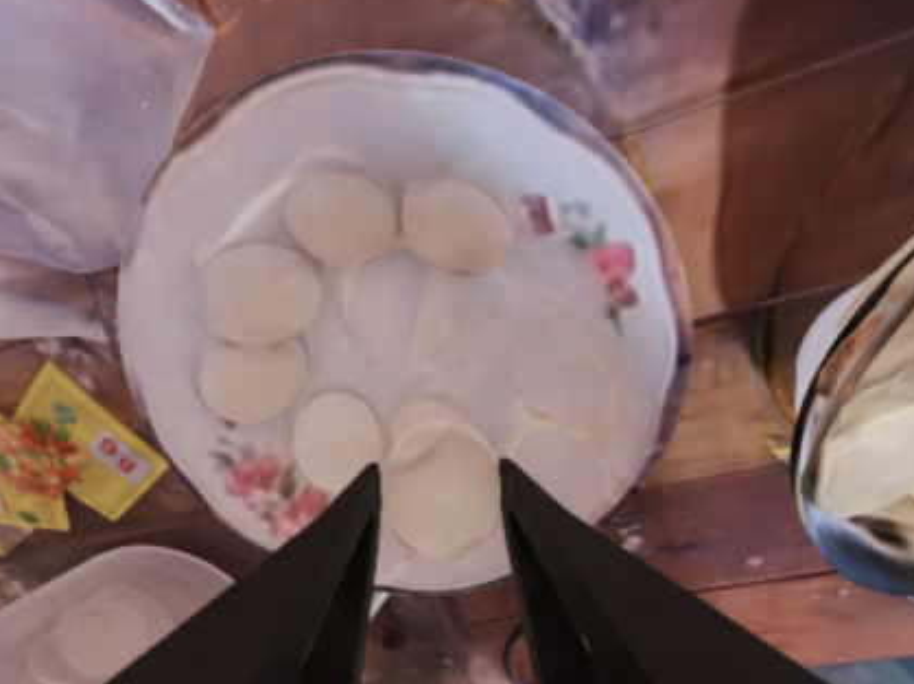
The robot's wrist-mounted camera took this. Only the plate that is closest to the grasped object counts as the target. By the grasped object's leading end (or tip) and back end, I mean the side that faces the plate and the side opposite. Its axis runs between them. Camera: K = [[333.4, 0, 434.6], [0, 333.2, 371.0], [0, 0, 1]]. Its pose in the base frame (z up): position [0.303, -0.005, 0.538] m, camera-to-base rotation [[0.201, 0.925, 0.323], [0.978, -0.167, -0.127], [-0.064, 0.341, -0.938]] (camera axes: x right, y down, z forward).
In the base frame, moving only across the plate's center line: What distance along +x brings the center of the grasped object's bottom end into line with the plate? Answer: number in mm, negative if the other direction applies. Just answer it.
-19.0
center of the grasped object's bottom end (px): (440, 490)
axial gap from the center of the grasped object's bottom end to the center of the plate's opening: 29.0 mm
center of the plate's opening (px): (395, 410)
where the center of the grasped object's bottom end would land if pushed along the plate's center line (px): (443, 444)
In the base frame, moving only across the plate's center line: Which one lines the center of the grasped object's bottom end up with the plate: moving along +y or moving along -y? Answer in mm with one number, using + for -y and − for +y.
16.4
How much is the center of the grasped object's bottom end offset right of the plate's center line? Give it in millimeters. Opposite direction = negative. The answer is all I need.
22.5
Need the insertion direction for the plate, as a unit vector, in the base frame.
[0.00, 0.00, -1.00]
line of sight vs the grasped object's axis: 47°
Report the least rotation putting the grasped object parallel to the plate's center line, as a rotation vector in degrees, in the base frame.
[-1, -7, 0]
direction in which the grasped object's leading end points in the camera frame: [0.06, -0.46, 0.89]
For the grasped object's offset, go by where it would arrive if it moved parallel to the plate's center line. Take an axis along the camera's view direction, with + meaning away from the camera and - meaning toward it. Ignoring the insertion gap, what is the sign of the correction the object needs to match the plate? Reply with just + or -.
-
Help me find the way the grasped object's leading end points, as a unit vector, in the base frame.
[-0.13, 0.02, -0.99]
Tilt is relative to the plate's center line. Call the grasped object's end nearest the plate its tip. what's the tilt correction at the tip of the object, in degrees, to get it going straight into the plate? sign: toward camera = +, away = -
-7°
